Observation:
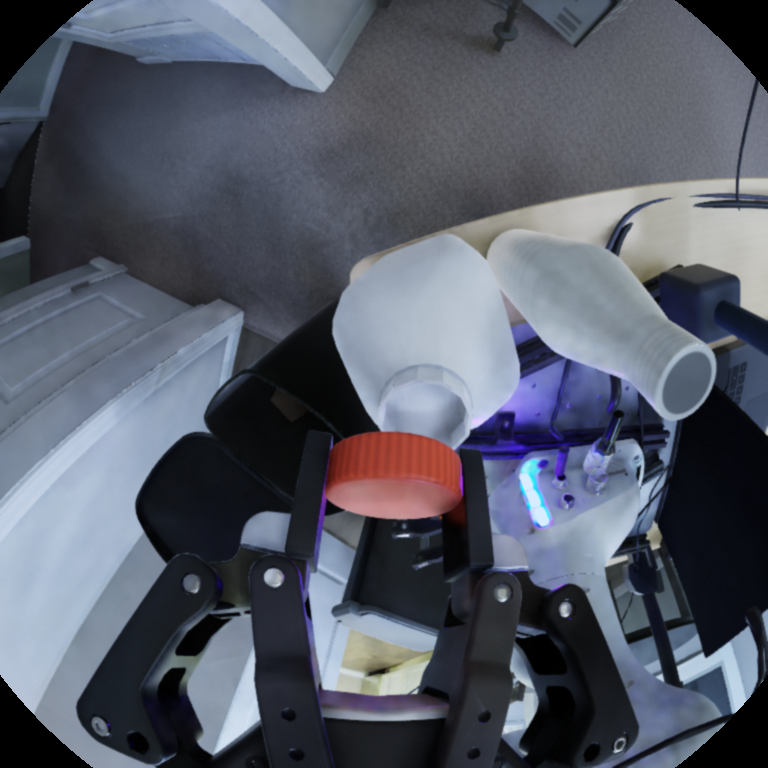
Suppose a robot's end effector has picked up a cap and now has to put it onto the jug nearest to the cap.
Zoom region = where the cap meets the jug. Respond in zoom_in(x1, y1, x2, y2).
zoom_in(310, 280, 540, 510)
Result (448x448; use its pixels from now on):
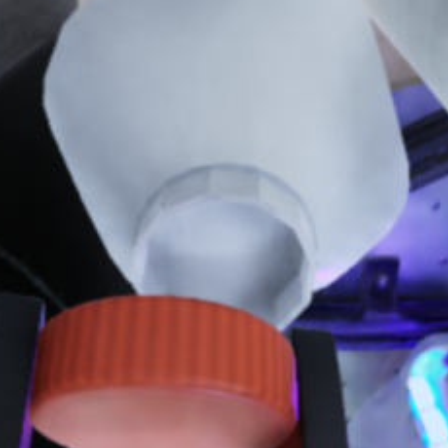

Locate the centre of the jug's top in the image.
(224, 276)

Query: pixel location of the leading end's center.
(164, 354)

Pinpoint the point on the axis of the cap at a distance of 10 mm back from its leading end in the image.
(160, 415)

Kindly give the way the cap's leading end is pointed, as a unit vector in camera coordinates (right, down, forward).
[0.07, -0.79, 0.61]

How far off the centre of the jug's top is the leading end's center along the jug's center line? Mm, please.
22.7 mm

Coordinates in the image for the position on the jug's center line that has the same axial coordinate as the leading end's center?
(218, 360)

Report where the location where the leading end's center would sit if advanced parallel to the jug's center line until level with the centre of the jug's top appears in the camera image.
(179, 272)

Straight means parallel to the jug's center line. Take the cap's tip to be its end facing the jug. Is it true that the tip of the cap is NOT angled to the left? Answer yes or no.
no

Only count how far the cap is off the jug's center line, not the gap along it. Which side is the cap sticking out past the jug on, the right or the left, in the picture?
left

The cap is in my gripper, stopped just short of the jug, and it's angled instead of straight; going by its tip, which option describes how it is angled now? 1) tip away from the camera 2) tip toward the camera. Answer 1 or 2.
2

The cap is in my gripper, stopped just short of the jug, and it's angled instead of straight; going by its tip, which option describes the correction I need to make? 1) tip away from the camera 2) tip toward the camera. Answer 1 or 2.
1
